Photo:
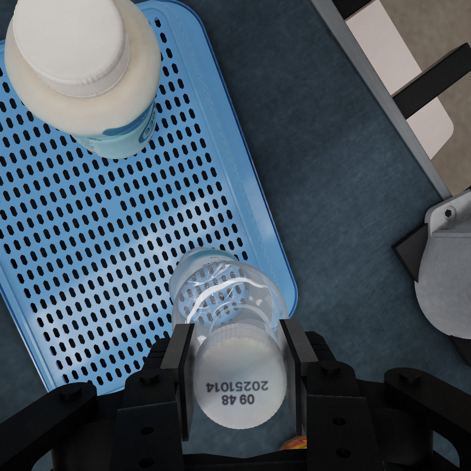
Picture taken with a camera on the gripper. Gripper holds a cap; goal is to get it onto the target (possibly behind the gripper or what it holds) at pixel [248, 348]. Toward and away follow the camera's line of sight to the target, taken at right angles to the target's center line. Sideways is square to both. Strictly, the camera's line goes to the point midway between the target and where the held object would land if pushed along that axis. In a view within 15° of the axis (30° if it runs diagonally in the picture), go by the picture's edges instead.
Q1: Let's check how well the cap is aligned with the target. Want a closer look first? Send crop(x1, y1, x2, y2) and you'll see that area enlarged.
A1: crop(140, 270, 300, 430)
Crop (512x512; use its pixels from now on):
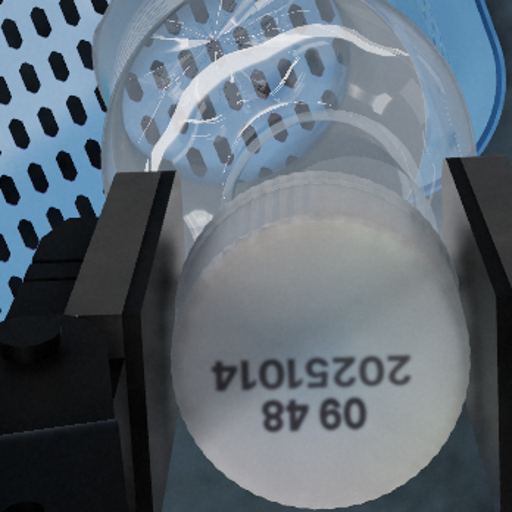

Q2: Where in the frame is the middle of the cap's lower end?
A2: x=318, y=312

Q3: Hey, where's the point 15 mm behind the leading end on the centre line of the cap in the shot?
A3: x=320, y=366

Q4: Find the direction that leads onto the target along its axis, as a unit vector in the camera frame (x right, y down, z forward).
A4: [-0.18, -0.07, 0.98]

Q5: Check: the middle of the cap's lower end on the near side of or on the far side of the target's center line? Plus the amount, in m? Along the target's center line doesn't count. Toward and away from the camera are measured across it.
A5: near side, 0.0090 m

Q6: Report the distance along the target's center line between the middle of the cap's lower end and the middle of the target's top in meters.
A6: 0.0332 m

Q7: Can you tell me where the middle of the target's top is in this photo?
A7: x=347, y=249

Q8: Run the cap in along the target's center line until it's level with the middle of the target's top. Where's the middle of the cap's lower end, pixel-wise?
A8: x=271, y=218

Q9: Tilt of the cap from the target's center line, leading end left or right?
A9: right

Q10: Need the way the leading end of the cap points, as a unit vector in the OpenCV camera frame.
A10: [0.00, -0.04, 1.00]

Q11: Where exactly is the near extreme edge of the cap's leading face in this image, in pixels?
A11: x=249, y=187

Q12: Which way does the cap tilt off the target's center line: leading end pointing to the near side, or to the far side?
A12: far side
